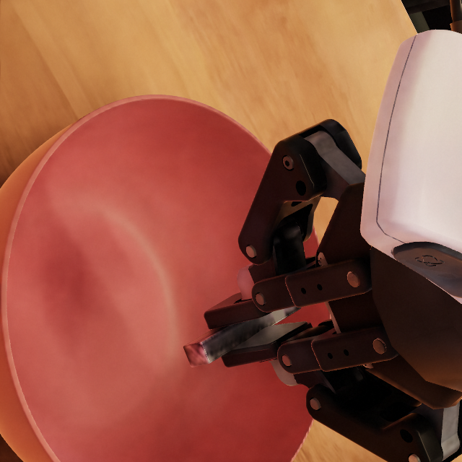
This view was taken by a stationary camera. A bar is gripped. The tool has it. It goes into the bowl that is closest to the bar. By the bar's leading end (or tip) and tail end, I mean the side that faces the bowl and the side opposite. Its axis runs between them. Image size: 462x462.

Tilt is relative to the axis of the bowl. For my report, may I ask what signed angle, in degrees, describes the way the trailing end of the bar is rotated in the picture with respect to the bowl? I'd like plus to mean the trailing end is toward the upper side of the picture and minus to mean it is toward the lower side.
+4°

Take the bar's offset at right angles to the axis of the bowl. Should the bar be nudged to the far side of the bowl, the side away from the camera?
No

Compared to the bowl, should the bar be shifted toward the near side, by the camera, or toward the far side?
Toward the near side, 23.3 mm.

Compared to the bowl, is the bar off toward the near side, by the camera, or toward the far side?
Toward the far side, 23.3 mm.

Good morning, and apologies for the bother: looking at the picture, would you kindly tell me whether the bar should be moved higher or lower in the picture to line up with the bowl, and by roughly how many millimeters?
Higher, by 10.0 mm

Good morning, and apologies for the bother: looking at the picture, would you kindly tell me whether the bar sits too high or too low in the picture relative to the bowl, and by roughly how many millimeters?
Too low, by 10.0 mm

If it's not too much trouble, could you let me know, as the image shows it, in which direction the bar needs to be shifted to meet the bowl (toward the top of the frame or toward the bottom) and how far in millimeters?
Toward the top of the frame, 10.0 mm
